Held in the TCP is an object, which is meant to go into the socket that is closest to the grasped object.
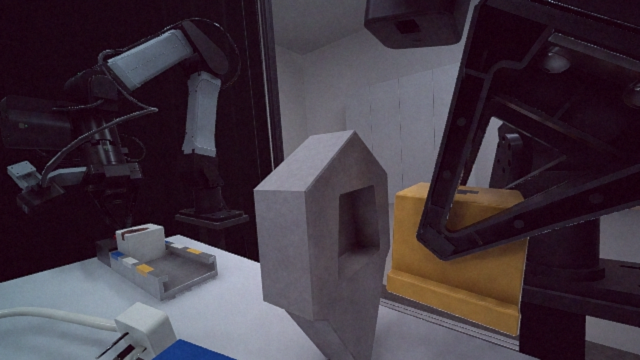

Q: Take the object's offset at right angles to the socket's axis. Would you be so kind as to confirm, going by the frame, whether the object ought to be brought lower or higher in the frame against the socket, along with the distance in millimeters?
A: Lower, 2.3 mm
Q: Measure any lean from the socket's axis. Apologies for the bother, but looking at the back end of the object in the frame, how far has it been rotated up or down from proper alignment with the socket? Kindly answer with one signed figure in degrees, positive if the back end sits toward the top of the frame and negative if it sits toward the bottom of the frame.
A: -5°
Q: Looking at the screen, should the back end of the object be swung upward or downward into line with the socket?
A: upward
